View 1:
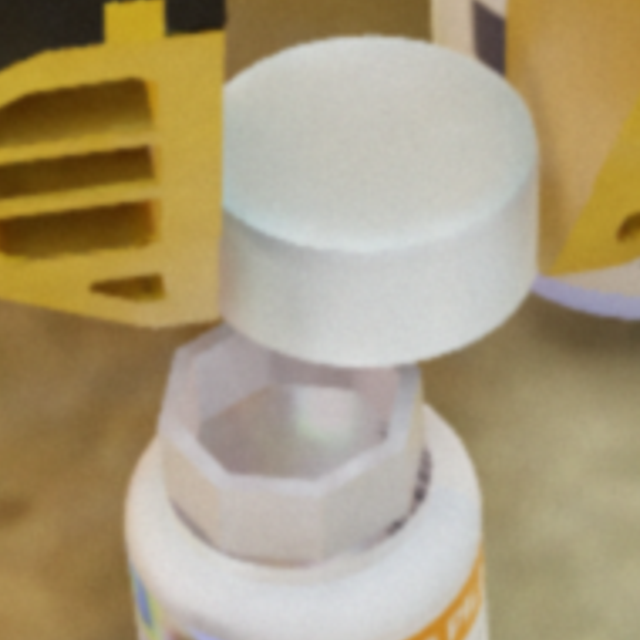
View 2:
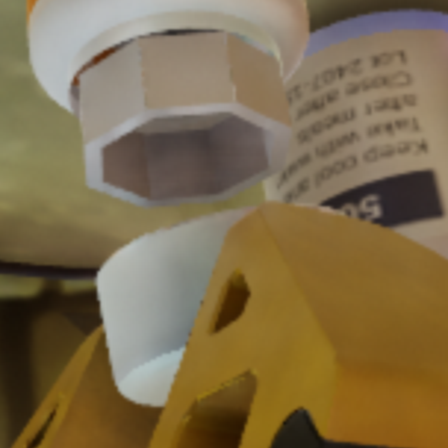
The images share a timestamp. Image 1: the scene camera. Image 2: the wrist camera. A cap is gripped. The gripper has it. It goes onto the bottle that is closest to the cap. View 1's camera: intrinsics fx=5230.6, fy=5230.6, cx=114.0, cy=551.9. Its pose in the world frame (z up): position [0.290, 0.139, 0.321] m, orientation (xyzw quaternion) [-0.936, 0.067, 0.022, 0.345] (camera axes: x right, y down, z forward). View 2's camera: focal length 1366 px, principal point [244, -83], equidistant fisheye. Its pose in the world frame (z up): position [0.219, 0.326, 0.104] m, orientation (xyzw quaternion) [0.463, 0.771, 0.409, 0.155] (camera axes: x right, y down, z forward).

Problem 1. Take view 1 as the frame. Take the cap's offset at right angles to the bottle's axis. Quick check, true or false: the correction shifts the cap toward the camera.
True
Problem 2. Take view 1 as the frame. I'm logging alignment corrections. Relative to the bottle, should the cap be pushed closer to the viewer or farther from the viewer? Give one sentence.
It should be pushed closer to the viewer.
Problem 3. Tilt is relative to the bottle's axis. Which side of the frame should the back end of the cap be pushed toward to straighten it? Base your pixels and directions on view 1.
Left
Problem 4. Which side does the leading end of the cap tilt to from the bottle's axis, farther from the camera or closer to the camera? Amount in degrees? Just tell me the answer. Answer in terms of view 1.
7 deg closer
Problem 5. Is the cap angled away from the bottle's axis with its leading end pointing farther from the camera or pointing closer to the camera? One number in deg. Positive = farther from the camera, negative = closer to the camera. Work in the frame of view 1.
-7
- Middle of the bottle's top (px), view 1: [291, 398]
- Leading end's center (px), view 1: [367, 259]
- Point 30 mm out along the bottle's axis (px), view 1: [264, 96]
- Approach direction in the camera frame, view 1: [0.09, 0.64, 0.76]
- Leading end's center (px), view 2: [226, 254]
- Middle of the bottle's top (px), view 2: [185, 159]
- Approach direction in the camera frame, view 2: [-0.14, -0.77, 0.62]
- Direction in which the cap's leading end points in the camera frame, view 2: [-0.21, -0.82, 0.53]
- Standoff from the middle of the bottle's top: 5.1 mm
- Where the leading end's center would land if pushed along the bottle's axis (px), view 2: [218, 205]
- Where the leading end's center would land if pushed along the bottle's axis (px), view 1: [371, 308]
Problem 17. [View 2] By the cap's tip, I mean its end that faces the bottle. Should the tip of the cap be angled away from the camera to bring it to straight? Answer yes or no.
yes
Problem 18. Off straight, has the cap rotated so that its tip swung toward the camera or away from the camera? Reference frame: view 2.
Toward the camera
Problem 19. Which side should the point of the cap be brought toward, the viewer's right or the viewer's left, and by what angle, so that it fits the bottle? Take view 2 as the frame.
The viewer's right, 4°
